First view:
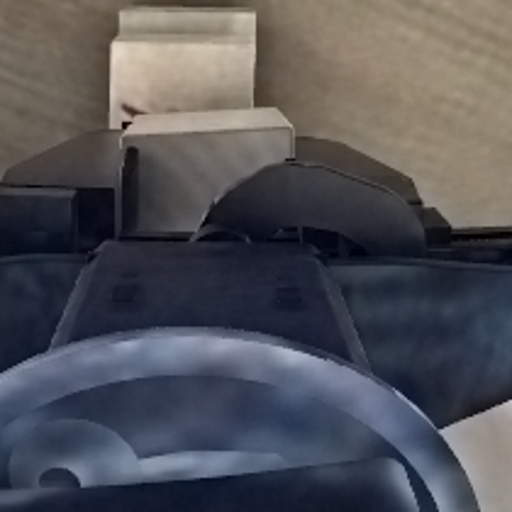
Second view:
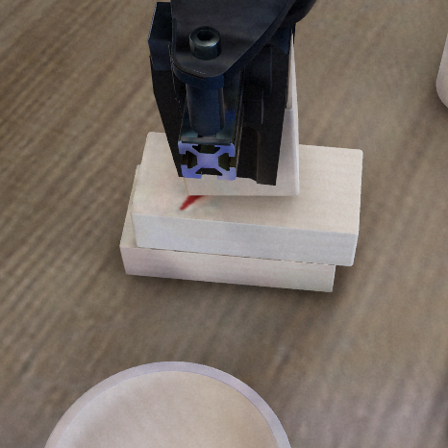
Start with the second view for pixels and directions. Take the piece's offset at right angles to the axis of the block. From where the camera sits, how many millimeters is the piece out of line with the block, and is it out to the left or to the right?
1.4 mm, to the left

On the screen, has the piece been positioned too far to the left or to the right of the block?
It has been positioned too far to the left.

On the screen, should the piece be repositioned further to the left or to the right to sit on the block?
It should be repositioned further to the right.

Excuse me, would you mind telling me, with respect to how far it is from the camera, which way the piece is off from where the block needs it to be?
Too far from the camera

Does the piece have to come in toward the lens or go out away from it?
in

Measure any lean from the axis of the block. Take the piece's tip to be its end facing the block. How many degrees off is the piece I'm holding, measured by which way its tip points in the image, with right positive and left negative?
4.9°

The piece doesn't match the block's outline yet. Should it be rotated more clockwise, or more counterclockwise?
It should be rotated more clockwise.
